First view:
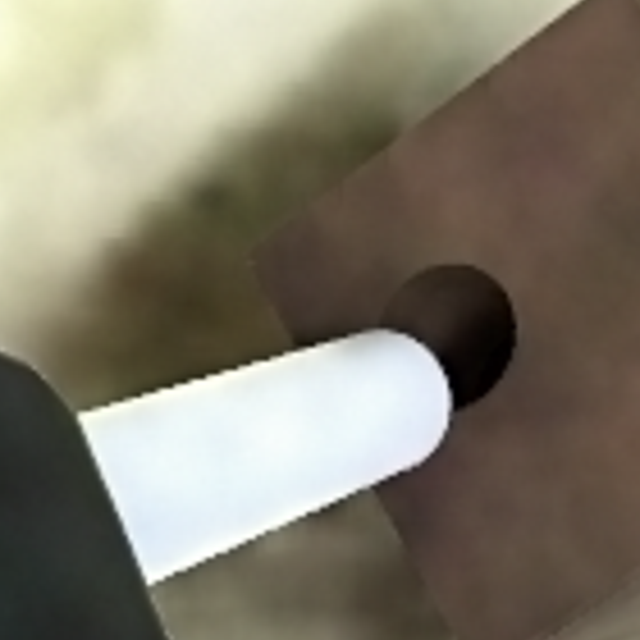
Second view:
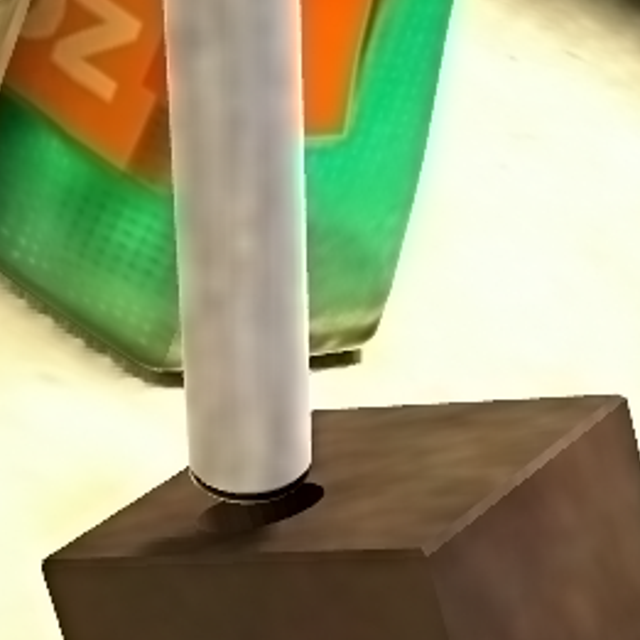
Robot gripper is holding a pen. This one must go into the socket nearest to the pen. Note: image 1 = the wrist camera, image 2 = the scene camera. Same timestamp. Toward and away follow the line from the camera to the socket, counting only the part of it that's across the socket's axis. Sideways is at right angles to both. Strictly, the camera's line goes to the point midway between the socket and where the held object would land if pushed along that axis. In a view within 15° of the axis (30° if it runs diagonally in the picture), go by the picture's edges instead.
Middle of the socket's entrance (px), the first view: (444, 337)
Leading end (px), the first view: (390, 398)
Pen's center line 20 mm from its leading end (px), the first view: (259, 447)
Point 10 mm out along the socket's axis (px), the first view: (371, 296)
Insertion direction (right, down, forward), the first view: [0.47, 0.19, 0.86]
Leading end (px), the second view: (250, 475)
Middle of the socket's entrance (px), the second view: (260, 506)
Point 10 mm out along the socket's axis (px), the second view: (222, 373)
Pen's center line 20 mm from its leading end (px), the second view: (240, 213)
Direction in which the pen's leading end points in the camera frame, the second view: [-0.10, 0.84, 0.53]
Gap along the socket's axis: 4 mm
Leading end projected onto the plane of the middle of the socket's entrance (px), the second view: (265, 526)
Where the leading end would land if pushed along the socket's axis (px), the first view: (417, 411)
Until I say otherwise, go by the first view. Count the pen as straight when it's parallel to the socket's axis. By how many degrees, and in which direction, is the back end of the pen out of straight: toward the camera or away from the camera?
14°, toward the camera
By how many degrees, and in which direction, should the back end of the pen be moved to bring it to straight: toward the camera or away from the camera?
14°, away from the camera
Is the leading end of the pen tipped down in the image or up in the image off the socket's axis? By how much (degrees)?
14 degrees up
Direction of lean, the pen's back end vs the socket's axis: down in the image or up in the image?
Down
